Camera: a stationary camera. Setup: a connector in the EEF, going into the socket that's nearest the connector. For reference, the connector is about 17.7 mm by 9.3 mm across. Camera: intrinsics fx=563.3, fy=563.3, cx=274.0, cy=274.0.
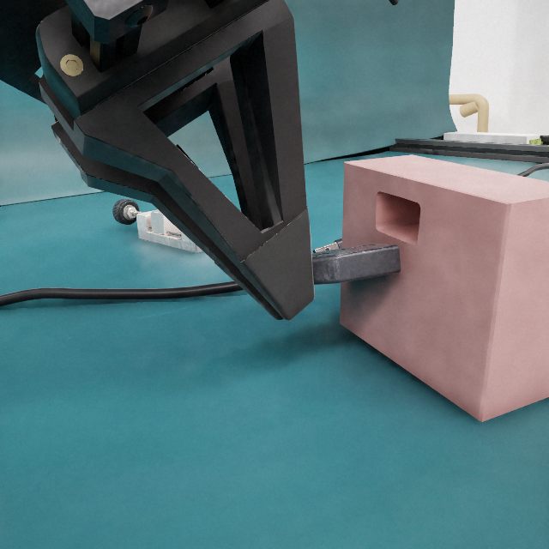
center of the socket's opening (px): (396, 217)
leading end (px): (386, 257)
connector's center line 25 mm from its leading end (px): (319, 268)
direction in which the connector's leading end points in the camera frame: [0.92, -0.15, 0.36]
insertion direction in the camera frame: [0.89, -0.17, 0.42]
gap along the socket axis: 1.4 mm
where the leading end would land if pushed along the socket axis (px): (389, 256)
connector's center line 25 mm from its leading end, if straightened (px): (322, 269)

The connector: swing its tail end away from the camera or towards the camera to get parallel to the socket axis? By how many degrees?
towards, 3 degrees

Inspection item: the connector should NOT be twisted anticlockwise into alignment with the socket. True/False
True

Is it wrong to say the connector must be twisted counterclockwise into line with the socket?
Yes

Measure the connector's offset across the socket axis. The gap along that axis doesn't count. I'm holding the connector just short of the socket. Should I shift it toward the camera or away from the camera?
I should shift it toward the camera.

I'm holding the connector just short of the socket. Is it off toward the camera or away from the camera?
It's off away from the camera.

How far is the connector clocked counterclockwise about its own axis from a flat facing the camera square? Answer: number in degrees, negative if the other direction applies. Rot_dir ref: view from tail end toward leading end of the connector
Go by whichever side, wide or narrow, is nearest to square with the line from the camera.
-8

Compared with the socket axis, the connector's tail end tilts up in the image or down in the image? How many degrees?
up, 1 degree
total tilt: 3 degrees
